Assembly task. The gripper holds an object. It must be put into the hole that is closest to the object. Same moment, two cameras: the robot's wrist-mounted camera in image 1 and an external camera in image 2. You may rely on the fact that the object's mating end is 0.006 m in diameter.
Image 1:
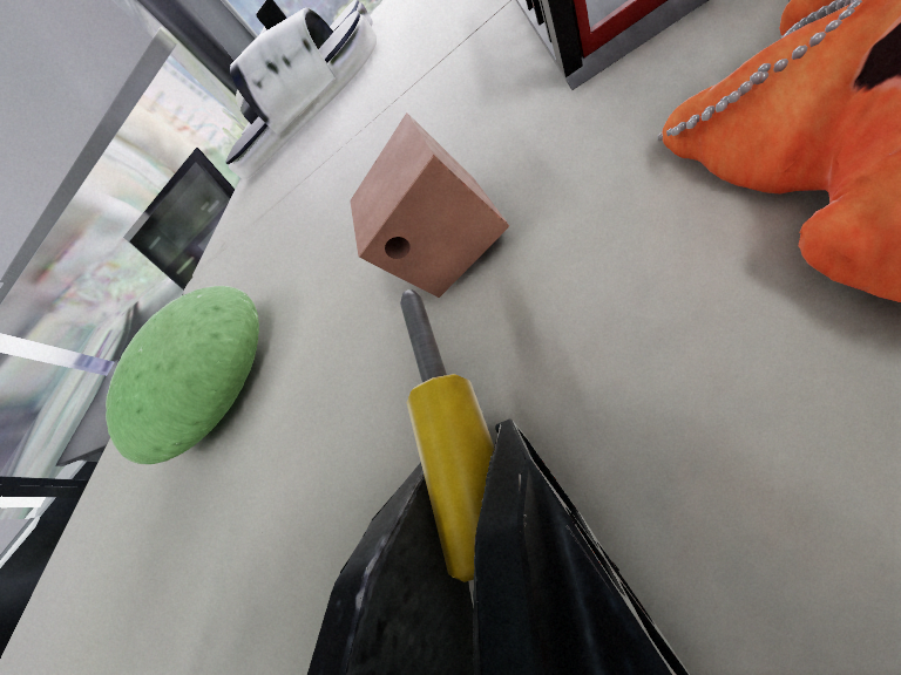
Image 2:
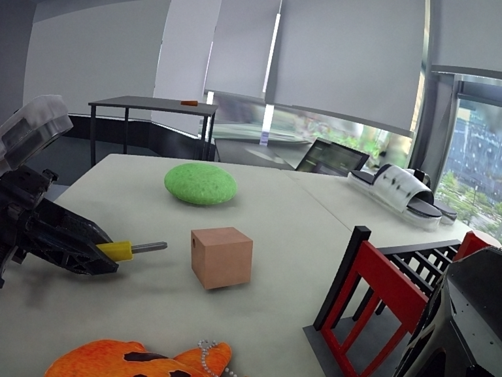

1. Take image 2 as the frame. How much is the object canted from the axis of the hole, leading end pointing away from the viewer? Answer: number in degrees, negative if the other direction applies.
-8

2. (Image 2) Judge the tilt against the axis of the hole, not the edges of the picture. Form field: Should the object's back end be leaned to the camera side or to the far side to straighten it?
The back end should be leaned 8° to the camera side.
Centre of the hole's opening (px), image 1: (397, 248)
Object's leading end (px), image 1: (408, 293)
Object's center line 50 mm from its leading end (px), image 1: (468, 491)
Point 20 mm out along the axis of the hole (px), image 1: (409, 289)
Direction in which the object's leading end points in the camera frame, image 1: [-0.30, -0.83, 0.47]
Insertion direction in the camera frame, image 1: [-0.27, -0.75, 0.60]
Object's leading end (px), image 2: (167, 244)
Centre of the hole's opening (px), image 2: (194, 243)
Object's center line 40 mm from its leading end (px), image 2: (116, 252)
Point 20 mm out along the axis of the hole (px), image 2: (169, 245)
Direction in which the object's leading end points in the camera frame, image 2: [0.92, -0.12, 0.37]
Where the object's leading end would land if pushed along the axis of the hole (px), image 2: (193, 242)
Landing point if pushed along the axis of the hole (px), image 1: (395, 248)
